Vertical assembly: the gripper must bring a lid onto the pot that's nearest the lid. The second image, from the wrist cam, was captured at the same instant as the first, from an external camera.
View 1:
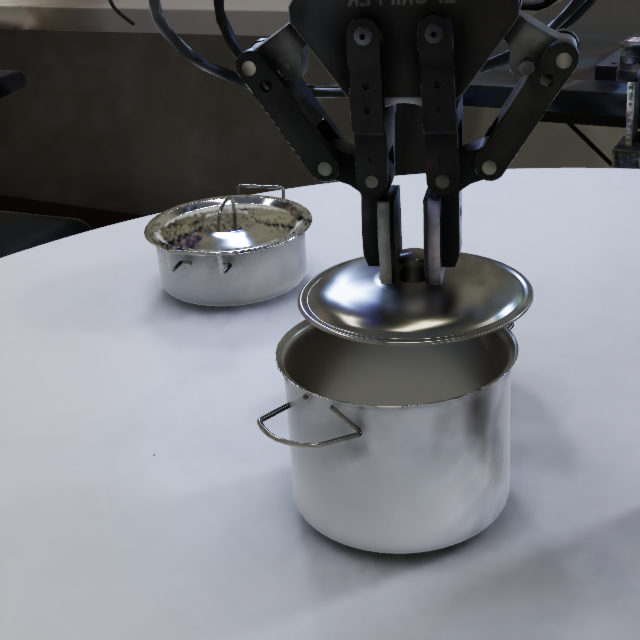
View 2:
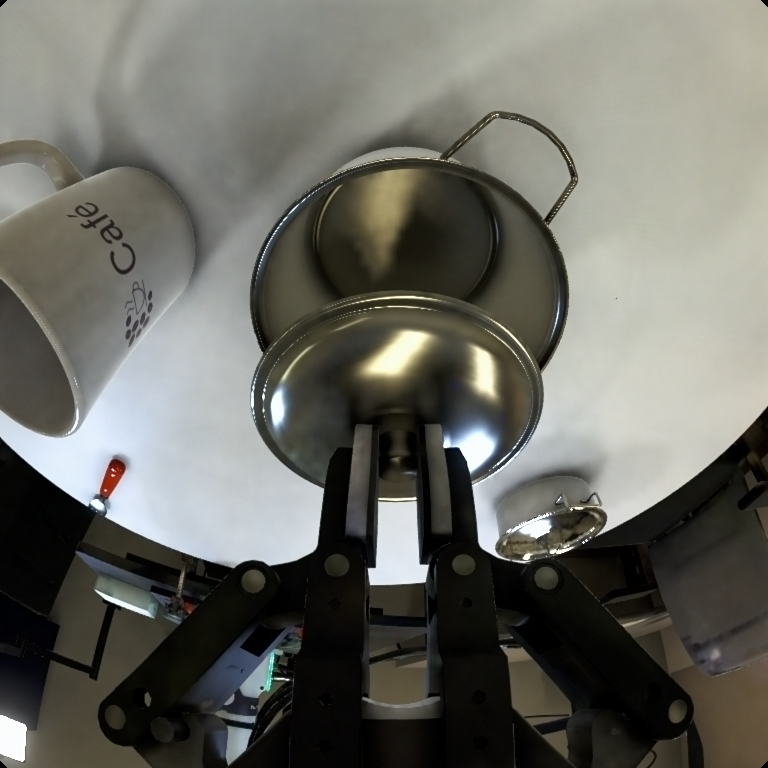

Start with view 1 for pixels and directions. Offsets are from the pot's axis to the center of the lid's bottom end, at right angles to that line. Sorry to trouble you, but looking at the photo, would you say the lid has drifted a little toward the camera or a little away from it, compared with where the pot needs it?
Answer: away

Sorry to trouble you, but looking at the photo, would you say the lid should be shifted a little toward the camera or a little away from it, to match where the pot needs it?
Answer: toward

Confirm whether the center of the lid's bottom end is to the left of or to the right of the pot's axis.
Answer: right

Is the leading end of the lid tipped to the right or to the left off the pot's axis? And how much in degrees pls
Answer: right, 1 deg

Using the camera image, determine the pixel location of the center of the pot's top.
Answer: (395, 347)

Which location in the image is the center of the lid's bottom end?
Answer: (414, 294)

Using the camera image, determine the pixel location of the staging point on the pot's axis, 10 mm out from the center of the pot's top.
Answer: (394, 324)

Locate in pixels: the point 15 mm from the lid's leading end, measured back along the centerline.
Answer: (413, 261)

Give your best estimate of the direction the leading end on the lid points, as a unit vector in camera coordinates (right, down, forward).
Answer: [0.07, 0.91, 0.41]

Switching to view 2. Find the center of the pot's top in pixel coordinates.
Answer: (411, 326)

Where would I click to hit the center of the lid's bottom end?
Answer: (397, 424)

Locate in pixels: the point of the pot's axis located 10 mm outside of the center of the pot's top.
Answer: (413, 346)

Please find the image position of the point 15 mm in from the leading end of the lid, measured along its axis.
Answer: (398, 461)

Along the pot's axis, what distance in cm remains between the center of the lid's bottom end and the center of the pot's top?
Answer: 0.8 cm

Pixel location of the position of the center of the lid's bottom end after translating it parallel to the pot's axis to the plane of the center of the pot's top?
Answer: (397, 406)

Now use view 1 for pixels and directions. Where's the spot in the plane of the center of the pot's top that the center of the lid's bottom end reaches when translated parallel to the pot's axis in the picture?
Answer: (414, 313)
